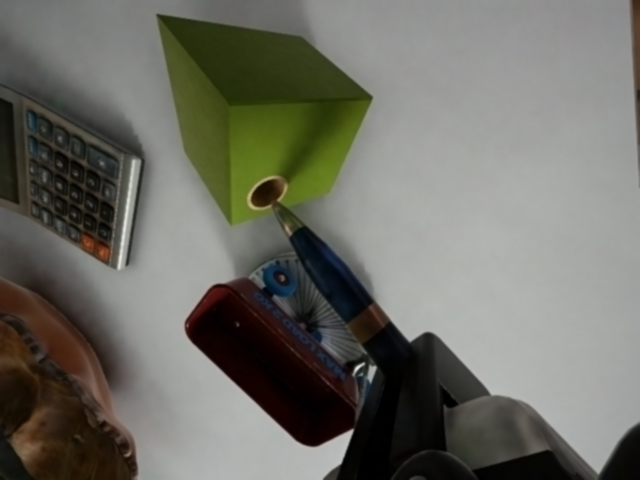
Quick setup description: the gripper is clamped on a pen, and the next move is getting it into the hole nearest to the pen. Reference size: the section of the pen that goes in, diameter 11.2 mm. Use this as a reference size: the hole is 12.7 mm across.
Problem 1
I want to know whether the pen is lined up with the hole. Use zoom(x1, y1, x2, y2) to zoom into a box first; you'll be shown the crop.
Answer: zoom(200, 120, 370, 290)
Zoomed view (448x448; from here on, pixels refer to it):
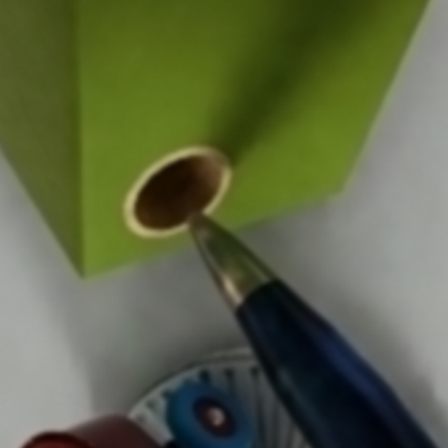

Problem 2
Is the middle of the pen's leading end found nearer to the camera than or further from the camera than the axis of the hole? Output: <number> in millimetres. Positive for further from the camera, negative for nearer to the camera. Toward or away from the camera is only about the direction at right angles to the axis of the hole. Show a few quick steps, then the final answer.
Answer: Leading end at [194, 217], hole at [179, 194]
Gap along the axis ≈ 3.0 mm
Pushed straight in, it lands at [182, 201]
Its miss has a component of 7.3 px further from the camera
Scale that way ≈ 4.57 px/mm
Offset = 7.3 / 4.57 = 1.6 mm
So: +1.6
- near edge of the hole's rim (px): [160, 168]
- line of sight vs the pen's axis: 57°
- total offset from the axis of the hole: 1.6 mm
